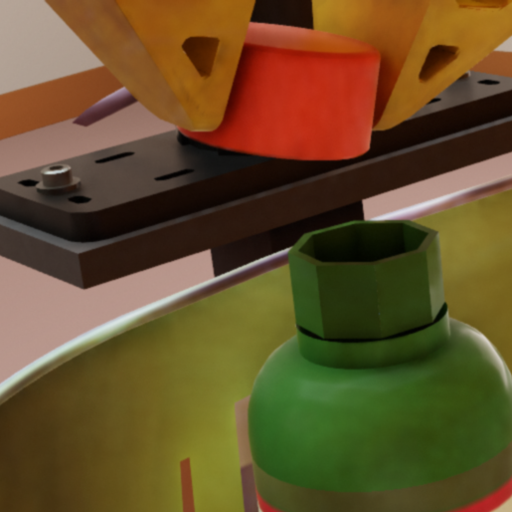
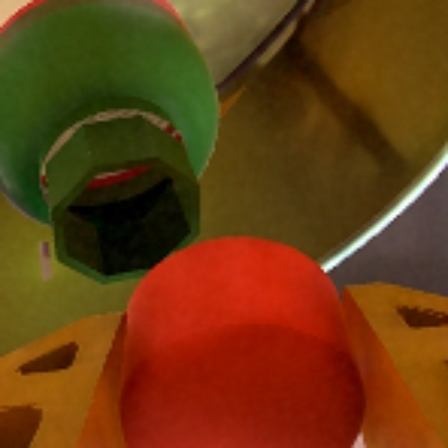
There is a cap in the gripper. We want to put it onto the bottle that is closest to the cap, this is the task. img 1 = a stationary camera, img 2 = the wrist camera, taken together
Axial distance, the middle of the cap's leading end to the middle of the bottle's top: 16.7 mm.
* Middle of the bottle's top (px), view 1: (364, 241)
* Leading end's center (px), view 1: (273, 139)
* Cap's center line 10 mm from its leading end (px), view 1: (280, 69)
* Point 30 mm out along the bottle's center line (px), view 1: (341, 37)
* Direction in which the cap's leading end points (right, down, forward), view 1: [-0.13, 0.96, 0.25]
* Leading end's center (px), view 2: (233, 323)
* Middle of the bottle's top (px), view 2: (128, 223)
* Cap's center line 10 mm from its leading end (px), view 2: (240, 388)
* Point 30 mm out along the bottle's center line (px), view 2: (179, 407)
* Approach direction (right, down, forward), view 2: [-0.28, -0.42, 0.86]
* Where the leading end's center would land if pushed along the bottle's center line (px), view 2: (199, 236)
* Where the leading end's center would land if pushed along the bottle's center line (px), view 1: (287, 251)

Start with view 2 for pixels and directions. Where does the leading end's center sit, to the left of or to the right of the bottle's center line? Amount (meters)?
Right, 0.0089 m

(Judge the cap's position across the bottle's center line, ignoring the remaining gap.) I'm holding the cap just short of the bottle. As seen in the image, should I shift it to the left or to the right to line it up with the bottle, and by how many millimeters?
To the left, 8.9 mm

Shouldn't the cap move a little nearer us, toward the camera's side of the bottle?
Yes

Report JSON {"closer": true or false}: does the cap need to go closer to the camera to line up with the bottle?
{"closer": true}

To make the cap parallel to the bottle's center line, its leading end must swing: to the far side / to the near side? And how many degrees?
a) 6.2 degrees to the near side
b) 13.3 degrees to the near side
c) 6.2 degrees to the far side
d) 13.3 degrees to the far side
a

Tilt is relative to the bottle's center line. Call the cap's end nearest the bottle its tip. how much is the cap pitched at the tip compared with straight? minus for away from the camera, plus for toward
-6.2°

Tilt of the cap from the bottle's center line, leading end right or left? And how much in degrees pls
Right, 12.1 degrees

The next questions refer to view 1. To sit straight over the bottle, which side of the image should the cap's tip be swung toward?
Right

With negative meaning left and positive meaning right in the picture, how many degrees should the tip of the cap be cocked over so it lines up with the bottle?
13.2°
